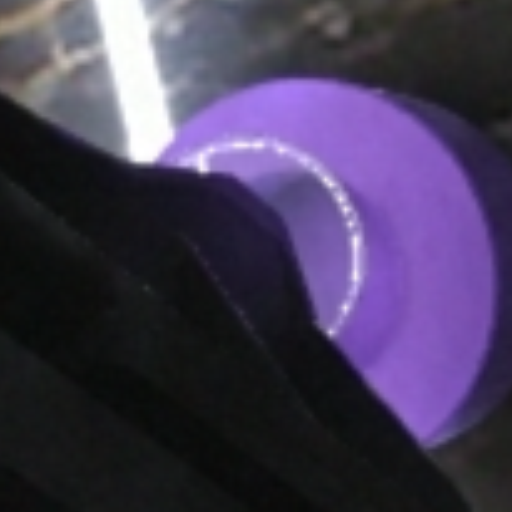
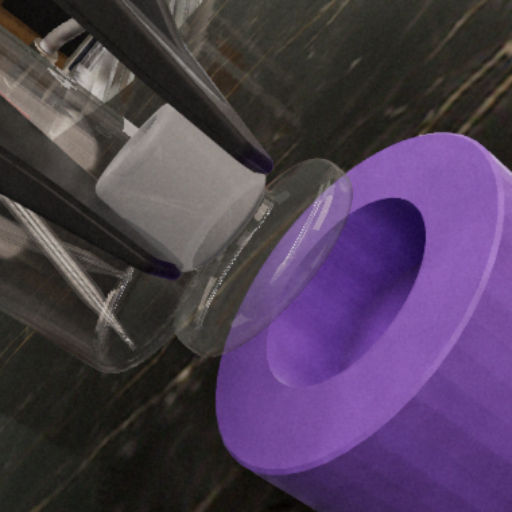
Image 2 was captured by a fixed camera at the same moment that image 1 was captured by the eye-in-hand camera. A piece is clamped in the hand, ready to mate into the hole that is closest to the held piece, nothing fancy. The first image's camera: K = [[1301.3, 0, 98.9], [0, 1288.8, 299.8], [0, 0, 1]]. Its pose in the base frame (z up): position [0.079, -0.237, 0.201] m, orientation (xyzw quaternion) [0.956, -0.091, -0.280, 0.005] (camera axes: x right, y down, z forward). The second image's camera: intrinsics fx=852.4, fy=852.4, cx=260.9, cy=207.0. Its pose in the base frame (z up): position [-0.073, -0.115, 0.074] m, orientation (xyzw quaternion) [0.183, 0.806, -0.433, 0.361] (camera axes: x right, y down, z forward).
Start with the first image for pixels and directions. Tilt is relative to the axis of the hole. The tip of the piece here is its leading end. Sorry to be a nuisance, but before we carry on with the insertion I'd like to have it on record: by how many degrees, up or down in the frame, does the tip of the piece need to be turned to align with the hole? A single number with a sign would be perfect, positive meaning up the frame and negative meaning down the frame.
-7.5°
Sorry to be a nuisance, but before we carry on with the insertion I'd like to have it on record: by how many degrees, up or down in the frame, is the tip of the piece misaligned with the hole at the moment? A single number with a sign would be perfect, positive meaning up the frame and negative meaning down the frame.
+7.5°
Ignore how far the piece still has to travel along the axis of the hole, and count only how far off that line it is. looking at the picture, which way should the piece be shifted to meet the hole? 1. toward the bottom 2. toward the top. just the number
1
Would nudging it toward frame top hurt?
Yes
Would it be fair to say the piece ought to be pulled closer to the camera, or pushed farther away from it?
pushed
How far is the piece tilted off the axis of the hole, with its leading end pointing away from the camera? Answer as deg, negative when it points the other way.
0.8
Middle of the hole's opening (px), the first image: (290, 283)
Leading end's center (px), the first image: (253, 253)
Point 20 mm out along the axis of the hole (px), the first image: (237, 290)
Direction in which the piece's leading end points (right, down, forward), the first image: [0.51, -0.19, 0.84]
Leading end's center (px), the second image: (274, 266)
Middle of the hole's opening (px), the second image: (341, 288)
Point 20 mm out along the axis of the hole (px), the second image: (256, 224)
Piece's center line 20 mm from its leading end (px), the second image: (182, 188)
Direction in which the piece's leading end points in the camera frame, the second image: [0.73, 0.63, 0.25]
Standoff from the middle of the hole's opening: 14.7 mm
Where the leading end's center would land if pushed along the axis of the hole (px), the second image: (337, 312)
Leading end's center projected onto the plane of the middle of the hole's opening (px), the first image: (291, 250)
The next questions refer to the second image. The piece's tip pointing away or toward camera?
toward
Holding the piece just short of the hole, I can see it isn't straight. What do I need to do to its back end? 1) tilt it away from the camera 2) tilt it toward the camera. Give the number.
2
